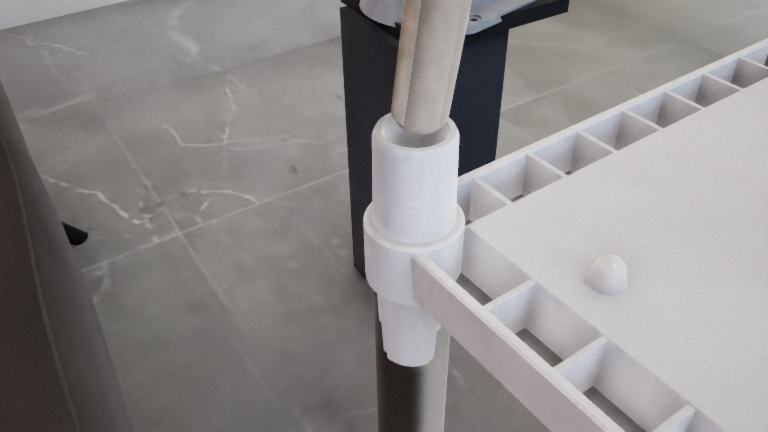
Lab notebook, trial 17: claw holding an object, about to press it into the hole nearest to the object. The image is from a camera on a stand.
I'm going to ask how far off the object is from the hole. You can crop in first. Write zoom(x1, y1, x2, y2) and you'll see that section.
zoom(320, 0, 530, 210)
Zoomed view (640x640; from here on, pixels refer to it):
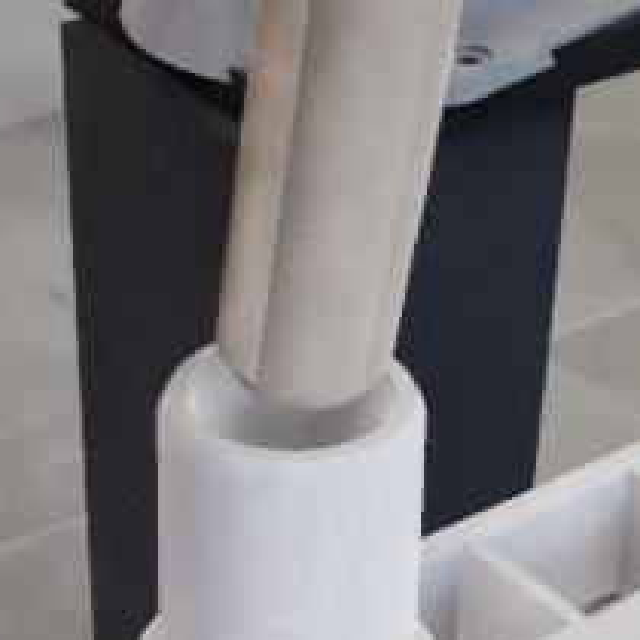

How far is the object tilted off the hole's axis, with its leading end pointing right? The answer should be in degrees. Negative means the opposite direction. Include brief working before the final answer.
Leading end at (295, 371)
20 mm back along its center line: (332, 123)
If it were straight, that would be at (300, 118)
The difference has a component of 31.5 px right
At about 14.67 px/mm, that's 31.5 / 14.67 = 2.1 mm
Its back end leans asin(2.1 / 20) = 6° that way, so its leading end points left
=> -6

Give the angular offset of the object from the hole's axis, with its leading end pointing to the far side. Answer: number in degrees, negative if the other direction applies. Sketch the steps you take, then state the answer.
Leading end at (295, 371)
20 mm back along its center line: (332, 123)
If it were straight, that would be at (300, 118)
The difference has a component of 3.1 px to the near side
At about 6.3 px/mm, that's 3.1 / 6.3 = 0.5 mm
Its back end leans asin(0.5 / 20) = 1° that way, so its leading end points to the far side
=> +1

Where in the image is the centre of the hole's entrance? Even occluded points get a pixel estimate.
(291, 392)

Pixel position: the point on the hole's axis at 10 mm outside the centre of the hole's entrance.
(293, 273)

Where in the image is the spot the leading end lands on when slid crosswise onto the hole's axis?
(292, 366)

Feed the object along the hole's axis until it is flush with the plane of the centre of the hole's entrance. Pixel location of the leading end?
(295, 397)
